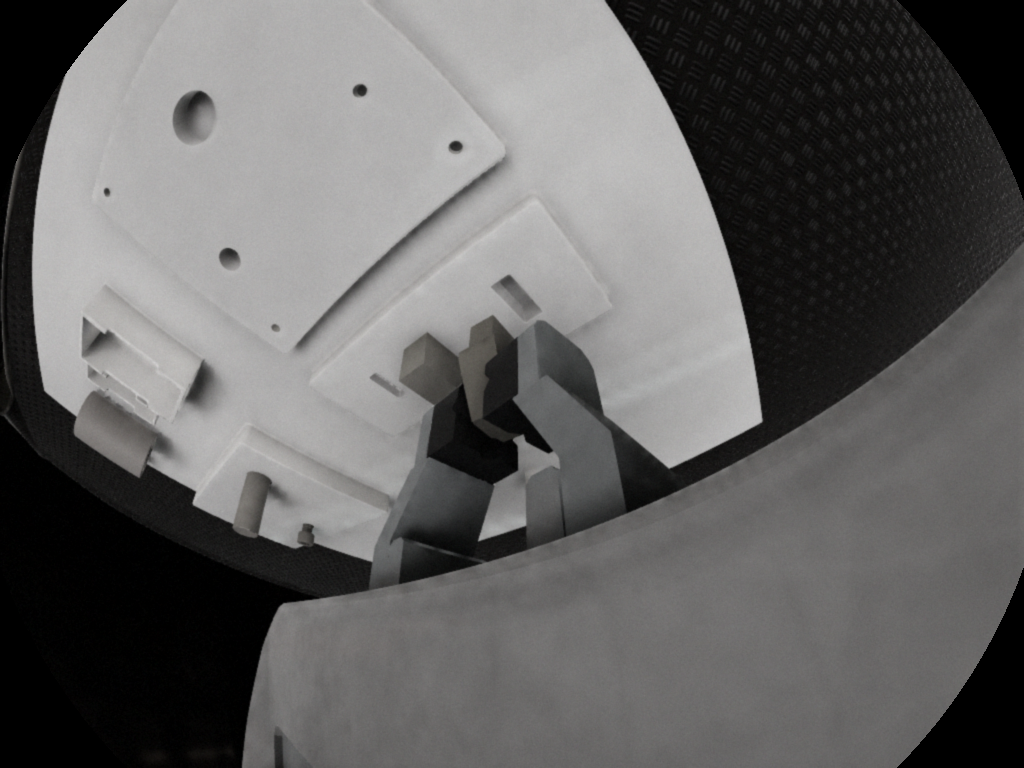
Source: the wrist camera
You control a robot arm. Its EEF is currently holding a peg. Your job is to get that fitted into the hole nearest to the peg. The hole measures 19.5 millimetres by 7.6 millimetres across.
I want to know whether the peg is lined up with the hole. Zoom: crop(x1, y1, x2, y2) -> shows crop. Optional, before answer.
crop(410, 190, 650, 430)
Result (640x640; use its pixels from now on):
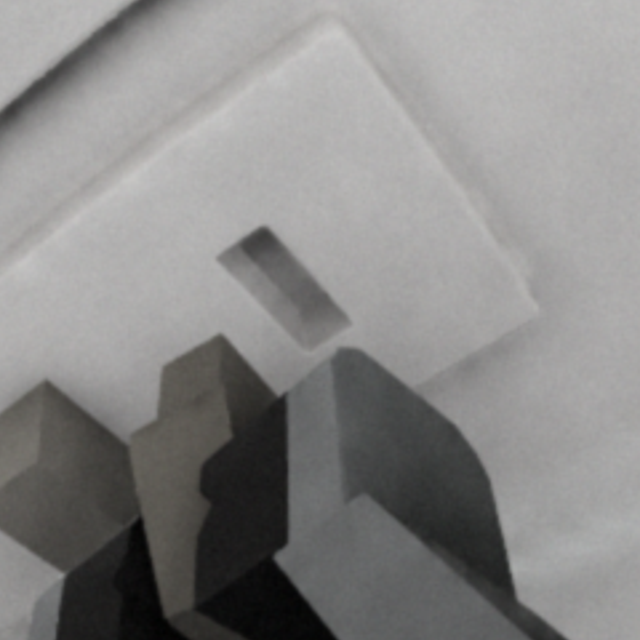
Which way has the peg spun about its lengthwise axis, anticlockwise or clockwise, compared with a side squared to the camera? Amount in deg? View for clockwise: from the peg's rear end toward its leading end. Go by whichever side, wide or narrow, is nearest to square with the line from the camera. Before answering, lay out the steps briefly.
Across its leading end, its midline runs from [219, 428] to [278, 397]
Square to the camera, that would run from [213, 413] to [284, 412]
So it's rolled about 34° anticlockwise
Final answer: Anticlockwise, 34 degrees
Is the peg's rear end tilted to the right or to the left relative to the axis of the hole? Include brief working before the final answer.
Leading end at [248, 412]
10 mm back along its center line: [248, 487]
If it were straight, that would be at [257, 487]
The difference has a component of 7.9 px to the left
At about 11.34 px/mm, that's 7.9 / 11.34 = 0.7 mm
Its rear end leans asin(0.7 / 10) = 4° that way, so its leading end points to the right
Final answer: Left
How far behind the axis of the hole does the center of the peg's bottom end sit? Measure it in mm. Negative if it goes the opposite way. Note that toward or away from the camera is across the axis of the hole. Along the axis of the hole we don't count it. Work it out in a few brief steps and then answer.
Leading end at [248, 412], hole at [286, 293]
Gap along the axis ≈ 31.2 mm
Pushed straight in, it lands at [229, 241]
Its miss has a component of 59.0 px toward the viewer
Scale that way ≈ 6.81 px/mm
Offset = 59.0 / 6.81 = 8.7 mm
Final answer: -8.7
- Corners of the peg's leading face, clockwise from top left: [161, 366], [221, 332], [329, 455], [272, 483]
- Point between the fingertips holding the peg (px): [246, 503]
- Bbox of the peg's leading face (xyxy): [161, 332, 329, 483]
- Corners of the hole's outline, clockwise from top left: [214, 258], [264, 224], [354, 326], [306, 355]
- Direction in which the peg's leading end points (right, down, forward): [-0.02, -0.73, 0.68]
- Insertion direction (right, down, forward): [-0.09, -0.73, 0.68]
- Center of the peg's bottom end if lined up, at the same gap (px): [318, 467]
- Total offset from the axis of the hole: 10.5 mm
